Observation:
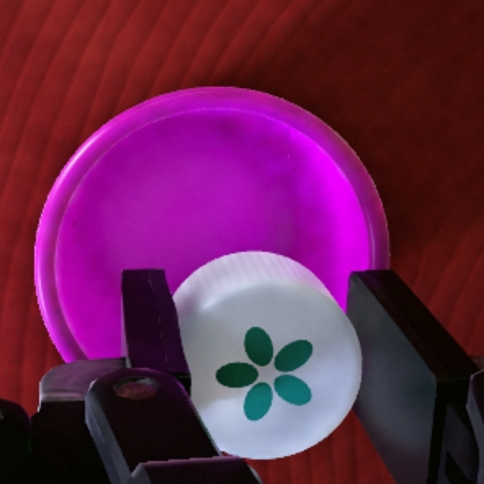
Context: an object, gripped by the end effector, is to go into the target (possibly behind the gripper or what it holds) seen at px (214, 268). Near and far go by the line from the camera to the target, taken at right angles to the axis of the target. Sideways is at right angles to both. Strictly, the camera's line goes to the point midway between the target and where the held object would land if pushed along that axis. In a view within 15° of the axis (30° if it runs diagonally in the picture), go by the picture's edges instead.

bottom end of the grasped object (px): [248, 335]
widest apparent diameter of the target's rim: 323 px
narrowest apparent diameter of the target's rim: 308 px
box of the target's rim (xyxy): [54, 108, 373, 417]
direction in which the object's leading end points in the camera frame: [-0.02, -0.23, 0.97]
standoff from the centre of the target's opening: 2 mm
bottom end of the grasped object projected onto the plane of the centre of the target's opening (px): [246, 331]
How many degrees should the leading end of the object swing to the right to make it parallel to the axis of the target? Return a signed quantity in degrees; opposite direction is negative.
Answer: -1
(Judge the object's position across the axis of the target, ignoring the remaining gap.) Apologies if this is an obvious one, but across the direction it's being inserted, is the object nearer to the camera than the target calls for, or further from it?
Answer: further
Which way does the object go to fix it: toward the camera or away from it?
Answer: Toward the camera, 12 mm.
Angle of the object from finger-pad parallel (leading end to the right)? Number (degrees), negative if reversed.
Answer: 0
